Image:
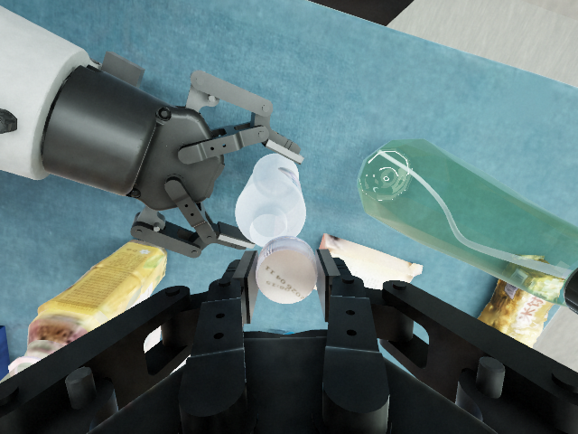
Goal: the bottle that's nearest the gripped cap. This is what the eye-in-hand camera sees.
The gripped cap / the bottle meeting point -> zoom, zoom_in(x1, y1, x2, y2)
zoom_in(220, 190, 340, 310)
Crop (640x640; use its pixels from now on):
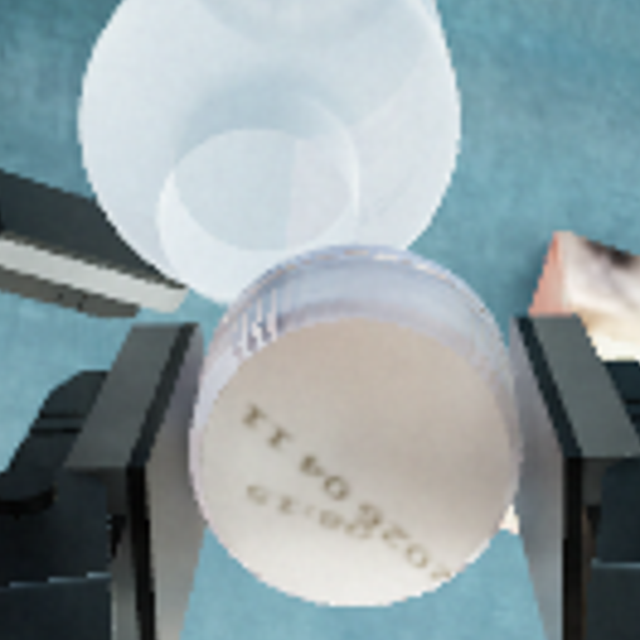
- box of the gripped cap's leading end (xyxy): [202, 243, 510, 531]
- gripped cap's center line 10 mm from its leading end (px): (357, 428)
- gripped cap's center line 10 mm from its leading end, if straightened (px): (359, 439)
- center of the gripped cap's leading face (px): (357, 390)
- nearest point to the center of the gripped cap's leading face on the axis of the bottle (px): (242, 340)
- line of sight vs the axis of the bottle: 23 deg
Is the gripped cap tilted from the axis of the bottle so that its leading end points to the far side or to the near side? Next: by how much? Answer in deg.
7 deg to the far side
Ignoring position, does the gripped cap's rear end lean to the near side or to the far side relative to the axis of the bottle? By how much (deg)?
7 deg to the near side
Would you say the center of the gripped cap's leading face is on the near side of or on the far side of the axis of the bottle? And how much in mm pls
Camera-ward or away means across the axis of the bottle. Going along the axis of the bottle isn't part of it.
5.6 mm to the far side
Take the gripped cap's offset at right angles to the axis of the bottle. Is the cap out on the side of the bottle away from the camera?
Yes
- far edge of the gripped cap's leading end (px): (350, 531)
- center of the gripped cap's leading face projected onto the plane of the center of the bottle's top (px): (352, 264)
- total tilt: 7 deg
